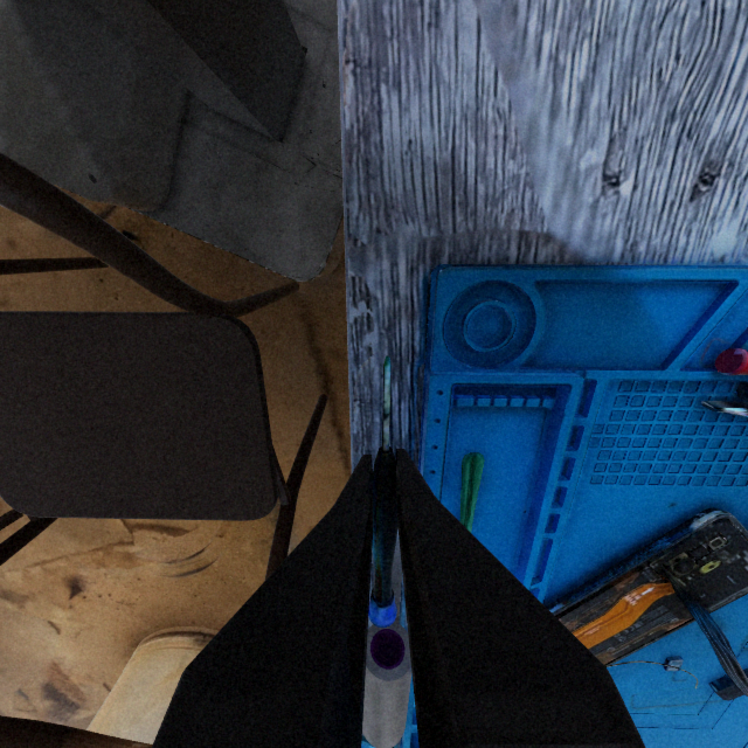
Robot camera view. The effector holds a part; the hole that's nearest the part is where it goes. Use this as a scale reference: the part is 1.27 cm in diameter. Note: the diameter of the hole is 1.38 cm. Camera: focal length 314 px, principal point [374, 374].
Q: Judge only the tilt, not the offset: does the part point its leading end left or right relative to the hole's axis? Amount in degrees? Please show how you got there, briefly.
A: Leading end at [382, 613]
50 mm back along its center line: [384, 526]
If it were straight, that would be at [387, 526]
The difference has a component of 3.0 px left
At about 2.62 px/mm, that's 3.0 / 2.62 = 1.1 mm
Its back end leans asin(1.1 / 50) = 1° that way, so its leading end points right
Answer: right, 1°
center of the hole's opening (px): [387, 648]
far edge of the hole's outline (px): [388, 631]
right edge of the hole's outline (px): [402, 650]
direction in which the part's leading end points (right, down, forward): [0.00, 0.93, 0.36]
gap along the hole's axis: 23.9 mm
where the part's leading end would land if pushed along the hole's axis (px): [380, 646]
